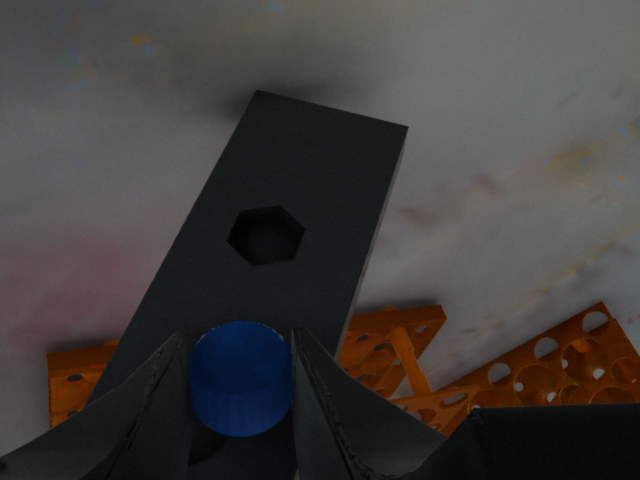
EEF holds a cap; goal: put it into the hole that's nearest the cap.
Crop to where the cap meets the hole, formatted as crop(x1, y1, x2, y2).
crop(20, 100, 400, 480)
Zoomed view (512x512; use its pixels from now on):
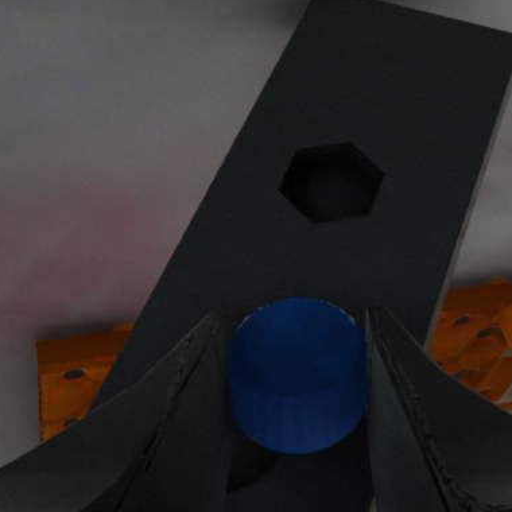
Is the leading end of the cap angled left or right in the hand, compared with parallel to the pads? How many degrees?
1 deg right
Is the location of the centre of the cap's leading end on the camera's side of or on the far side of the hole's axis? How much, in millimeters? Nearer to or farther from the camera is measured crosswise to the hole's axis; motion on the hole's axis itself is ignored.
7.4 mm to the camera's side
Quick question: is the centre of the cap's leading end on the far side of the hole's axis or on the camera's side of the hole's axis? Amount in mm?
7.4 mm to the camera's side
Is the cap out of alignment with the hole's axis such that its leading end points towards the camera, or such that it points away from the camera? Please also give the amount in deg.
11 deg towards
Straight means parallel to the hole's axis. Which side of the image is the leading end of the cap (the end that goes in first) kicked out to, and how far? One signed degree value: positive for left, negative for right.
2°
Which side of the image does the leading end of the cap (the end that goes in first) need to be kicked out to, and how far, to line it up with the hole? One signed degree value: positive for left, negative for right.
-2°
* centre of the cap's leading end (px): [300, 394]
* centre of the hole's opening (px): [222, 427]
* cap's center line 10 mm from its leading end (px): [297, 355]
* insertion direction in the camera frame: [-0.05, 0.60, 0.80]
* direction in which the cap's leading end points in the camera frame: [-0.03, 0.74, 0.67]
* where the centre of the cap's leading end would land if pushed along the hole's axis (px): [305, 448]
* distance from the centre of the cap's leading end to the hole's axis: 15.6 mm
